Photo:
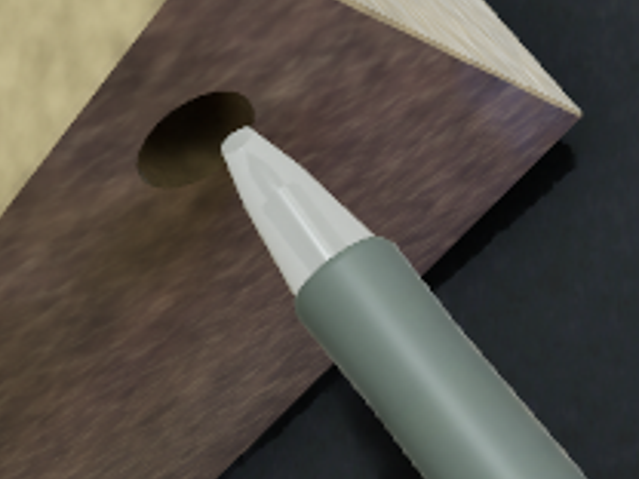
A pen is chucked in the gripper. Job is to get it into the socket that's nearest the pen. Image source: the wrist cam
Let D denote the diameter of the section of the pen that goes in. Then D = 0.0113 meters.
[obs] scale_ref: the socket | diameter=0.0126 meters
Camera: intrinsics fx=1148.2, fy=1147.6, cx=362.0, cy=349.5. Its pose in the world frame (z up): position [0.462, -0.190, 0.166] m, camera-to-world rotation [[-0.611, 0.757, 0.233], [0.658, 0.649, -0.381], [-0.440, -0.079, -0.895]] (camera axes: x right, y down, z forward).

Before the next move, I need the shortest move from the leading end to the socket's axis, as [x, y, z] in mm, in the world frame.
[2.0, -0.3, 4.0]

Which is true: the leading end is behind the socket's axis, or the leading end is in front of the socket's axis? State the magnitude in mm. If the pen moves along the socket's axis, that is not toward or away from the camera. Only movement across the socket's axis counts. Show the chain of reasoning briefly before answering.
Leading end at (236, 140), socket at (196, 141)
Gap along the axis ≈ 0.5 mm
Pushed straight in, it lands at (234, 137)
Its miss has a component of 18.3 px away from the viewer
Scale that way ≈ 5.71 px/mm
Offset = 18.3 / 5.71 = 3.2 mm
Final answer: behind, 3.2 mm

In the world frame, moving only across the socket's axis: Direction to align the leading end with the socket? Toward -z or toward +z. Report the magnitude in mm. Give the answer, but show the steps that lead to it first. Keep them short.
Move to the right ≈ -3.2 mm, along [-0.94, 0.16, -0.31]
Move away from the viewer ≈ -3.2 mm, along [0.30, -0.05, -0.95]
z: -3.2 × -0.31 + -3.2 × -0.95 = 4.0 mm
Final answer: +z, 4.0 mm

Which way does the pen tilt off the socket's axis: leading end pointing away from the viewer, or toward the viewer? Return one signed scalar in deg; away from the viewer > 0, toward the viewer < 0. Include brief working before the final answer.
Leading end at (236, 140)
30 mm back along its center line: (422, 381)
If it were straight, that would be at (410, 380)
The difference has a component of 9.6 px away from the viewer
At about 3.25 px/mm, that's 9.6 / 3.25 = 3.0 mm
Its back end leans asin(3.0 / 30) = 6° that way, so its leading end points toward the viewer
Final answer: -6

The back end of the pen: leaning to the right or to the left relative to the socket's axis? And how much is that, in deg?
right, 2°

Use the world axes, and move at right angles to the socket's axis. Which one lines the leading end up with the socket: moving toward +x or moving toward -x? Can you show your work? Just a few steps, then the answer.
Move to the right ≈ -3.2 mm, along [-0.94, 0.16, -0.31]
Move away from the viewer ≈ -3.2 mm, along [0.30, -0.05, -0.95]
x: -3.2 × -0.94 + -3.2 × 0.3 = 2.0 mm
Final answer: +x

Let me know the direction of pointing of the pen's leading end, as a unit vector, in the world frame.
[-0.17, -0.98, 0.10]

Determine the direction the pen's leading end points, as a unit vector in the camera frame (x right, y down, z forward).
[-0.59, -0.77, 0.24]
